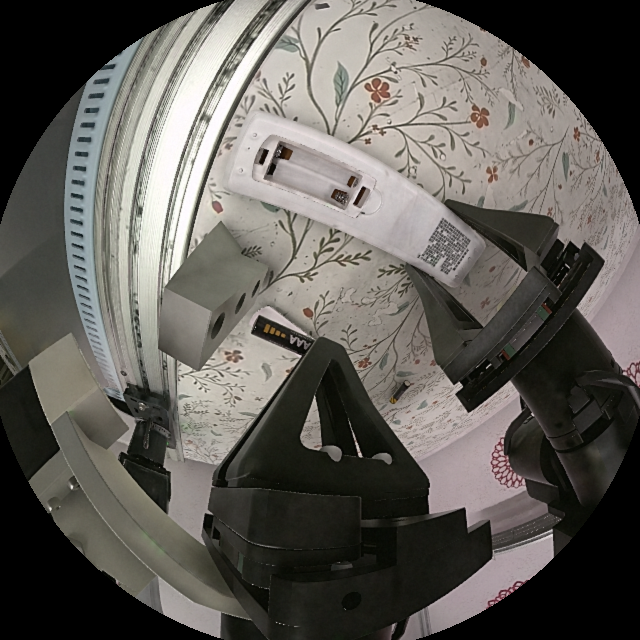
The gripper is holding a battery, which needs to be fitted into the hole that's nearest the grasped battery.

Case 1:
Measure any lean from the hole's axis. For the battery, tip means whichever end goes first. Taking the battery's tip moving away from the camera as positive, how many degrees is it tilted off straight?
-11°
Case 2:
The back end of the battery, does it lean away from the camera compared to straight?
Yes
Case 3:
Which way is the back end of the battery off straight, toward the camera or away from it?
Away from the camera, by 11°.
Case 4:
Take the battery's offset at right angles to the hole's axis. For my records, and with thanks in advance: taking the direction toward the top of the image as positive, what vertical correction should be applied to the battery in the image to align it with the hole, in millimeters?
+6.0 mm
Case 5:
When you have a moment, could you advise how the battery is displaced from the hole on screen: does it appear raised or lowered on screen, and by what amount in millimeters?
Lowered, 6.0 mm
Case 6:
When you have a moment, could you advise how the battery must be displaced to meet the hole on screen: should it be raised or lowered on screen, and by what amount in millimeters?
Raised, 6.0 mm
